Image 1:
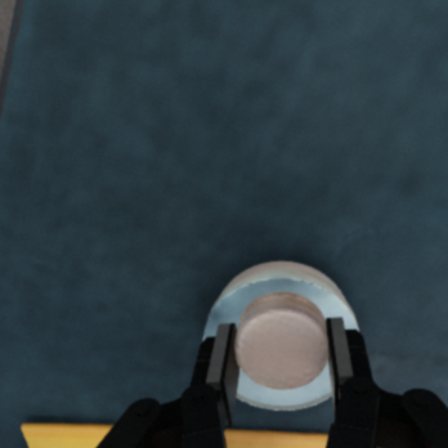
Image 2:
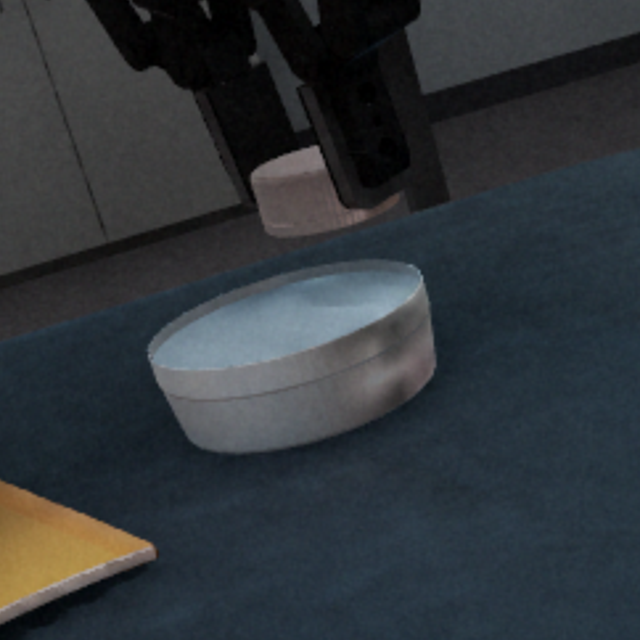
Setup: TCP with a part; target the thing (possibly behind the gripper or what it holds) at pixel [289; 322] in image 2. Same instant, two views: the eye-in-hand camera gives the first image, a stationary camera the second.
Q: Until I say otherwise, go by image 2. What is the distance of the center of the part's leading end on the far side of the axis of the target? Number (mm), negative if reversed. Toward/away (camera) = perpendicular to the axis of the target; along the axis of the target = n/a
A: 11.4
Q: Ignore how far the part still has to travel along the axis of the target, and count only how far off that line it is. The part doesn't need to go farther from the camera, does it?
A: No, it doesn't.
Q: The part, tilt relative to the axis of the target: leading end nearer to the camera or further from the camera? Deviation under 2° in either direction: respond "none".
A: none
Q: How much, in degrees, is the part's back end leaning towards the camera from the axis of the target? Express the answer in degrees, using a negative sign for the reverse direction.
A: -1
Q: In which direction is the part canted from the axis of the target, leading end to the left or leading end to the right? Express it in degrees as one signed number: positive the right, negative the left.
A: -1
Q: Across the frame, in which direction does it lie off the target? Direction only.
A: right
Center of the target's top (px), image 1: (280, 345)
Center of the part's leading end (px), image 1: (282, 330)
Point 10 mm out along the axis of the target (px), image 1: (280, 356)
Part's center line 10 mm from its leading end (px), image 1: (281, 343)
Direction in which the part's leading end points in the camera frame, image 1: [0.08, -0.42, 0.91]
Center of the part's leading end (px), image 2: (333, 214)
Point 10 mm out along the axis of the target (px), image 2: (279, 289)
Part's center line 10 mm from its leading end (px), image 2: (323, 180)
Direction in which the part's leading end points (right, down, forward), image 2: [0.20, 0.92, 0.34]
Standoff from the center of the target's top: 23.8 mm
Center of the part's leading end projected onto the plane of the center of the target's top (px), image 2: (355, 291)
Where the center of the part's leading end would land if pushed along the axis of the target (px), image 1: (282, 304)
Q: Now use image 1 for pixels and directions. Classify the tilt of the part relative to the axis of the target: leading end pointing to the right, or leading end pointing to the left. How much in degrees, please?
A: 1° right
